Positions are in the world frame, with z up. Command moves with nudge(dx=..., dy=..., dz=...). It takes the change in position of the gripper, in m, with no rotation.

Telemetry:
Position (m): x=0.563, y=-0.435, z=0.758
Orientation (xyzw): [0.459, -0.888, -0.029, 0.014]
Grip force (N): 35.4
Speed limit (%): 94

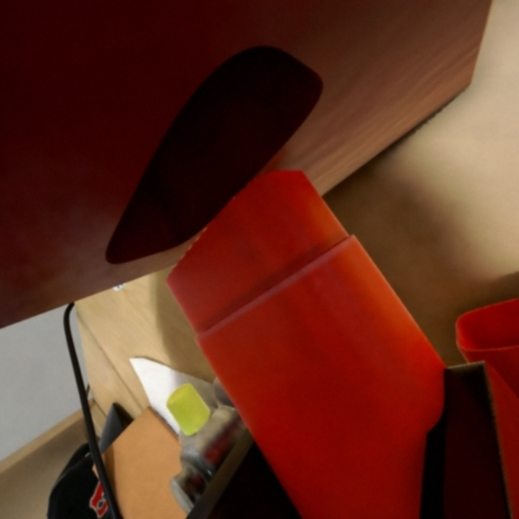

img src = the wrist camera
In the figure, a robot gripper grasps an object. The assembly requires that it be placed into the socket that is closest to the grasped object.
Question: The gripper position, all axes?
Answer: x=0.563, y=-0.435, z=0.758

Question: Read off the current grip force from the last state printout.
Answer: 35.4 N
